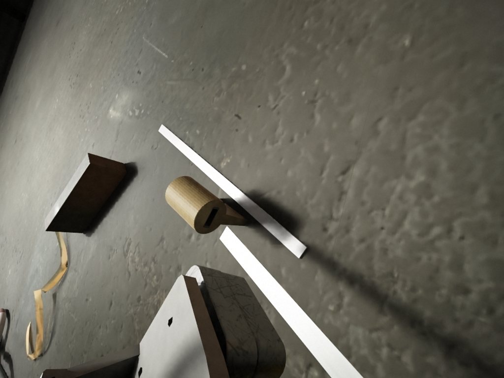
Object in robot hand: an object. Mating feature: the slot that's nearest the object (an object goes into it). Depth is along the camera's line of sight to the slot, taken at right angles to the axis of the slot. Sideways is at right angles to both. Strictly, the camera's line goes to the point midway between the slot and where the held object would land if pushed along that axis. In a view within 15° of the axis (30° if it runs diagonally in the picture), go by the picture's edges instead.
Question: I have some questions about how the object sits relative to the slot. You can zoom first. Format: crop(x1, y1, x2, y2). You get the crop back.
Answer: crop(180, 160, 280, 260)
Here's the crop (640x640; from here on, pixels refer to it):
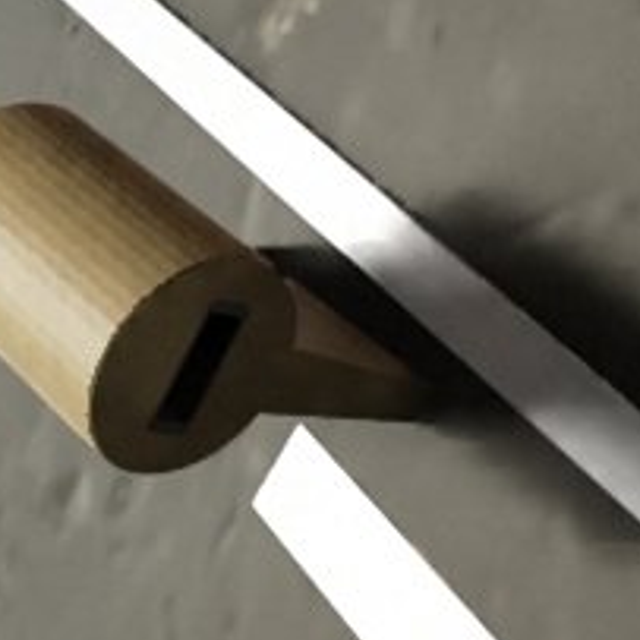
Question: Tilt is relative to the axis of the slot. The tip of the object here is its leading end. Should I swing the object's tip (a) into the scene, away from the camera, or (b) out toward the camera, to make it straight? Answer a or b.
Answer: b
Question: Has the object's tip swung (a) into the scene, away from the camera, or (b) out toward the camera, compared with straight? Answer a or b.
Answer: a
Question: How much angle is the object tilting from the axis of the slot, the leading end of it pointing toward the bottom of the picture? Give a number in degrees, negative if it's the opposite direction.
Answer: -5
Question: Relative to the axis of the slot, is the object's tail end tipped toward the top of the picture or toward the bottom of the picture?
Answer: down
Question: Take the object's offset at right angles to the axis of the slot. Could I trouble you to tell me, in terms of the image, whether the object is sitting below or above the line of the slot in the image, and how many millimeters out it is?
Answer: Below, 3 mm
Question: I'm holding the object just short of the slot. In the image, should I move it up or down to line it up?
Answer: up
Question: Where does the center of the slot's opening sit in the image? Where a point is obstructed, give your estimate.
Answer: (199, 368)
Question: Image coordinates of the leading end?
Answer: (281, 466)
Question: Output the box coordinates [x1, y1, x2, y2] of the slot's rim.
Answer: [153, 310, 243, 424]
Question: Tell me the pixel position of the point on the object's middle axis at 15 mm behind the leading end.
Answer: (331, 524)
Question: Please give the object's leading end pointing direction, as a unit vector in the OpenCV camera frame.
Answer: [-0.55, -0.42, 0.73]
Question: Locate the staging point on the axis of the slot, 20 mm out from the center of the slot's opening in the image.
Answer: (276, 436)
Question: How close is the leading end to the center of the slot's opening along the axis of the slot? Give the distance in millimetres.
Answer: 25 mm
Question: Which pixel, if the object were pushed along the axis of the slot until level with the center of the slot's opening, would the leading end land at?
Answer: (185, 380)
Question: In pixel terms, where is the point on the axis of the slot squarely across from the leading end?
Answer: (295, 452)
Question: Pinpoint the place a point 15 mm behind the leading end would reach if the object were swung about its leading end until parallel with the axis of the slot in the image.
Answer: (345, 523)
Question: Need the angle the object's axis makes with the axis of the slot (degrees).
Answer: 10°
